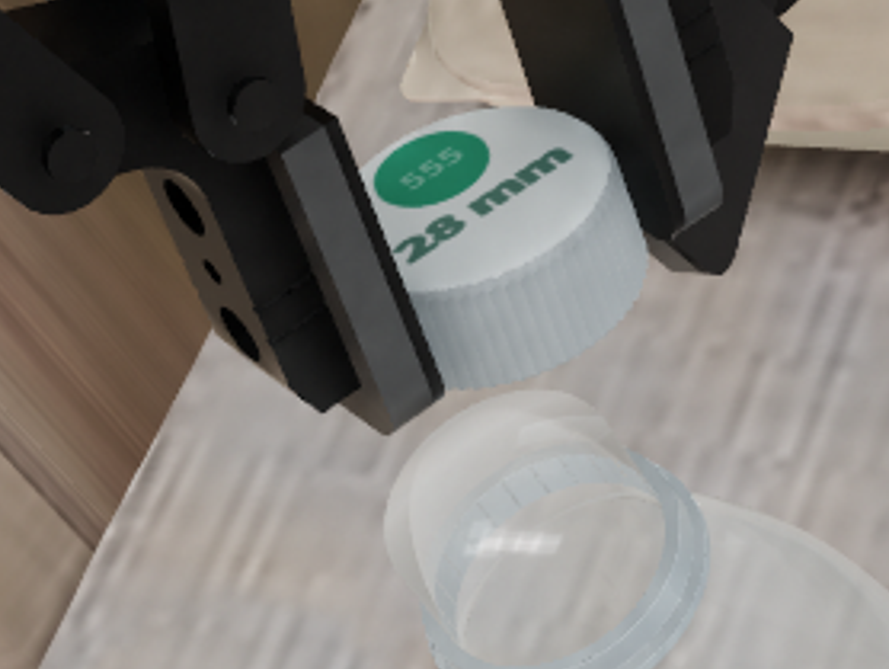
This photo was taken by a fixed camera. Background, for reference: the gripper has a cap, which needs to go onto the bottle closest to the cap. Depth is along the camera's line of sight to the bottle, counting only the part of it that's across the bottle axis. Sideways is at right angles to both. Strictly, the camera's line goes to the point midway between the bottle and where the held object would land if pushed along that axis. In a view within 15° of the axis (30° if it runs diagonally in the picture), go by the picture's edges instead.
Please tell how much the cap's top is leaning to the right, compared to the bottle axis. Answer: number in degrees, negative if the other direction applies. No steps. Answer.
12
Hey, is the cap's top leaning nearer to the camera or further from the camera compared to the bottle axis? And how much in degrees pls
Further, 6°
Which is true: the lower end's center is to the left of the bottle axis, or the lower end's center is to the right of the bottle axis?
Right
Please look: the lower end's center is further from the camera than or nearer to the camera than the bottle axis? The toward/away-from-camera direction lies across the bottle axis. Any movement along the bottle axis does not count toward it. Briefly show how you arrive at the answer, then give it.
Lower end at (504, 291), bottle at (500, 493)
Gap along the axis ≈ 5.7 mm
Pushed straight on, it lands at (527, 324)
Its miss has a component of 122.0 px further from the camera
Scale that way ≈ 6.94 px/mm
Offset = 122.0 / 6.94 = 17.6 mm
So: Further
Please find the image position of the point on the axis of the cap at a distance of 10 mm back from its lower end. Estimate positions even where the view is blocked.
(477, 217)
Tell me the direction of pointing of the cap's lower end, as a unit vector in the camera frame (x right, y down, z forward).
[0.24, 0.73, 0.64]
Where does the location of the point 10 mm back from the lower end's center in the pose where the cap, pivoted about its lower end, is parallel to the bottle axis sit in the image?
(464, 233)
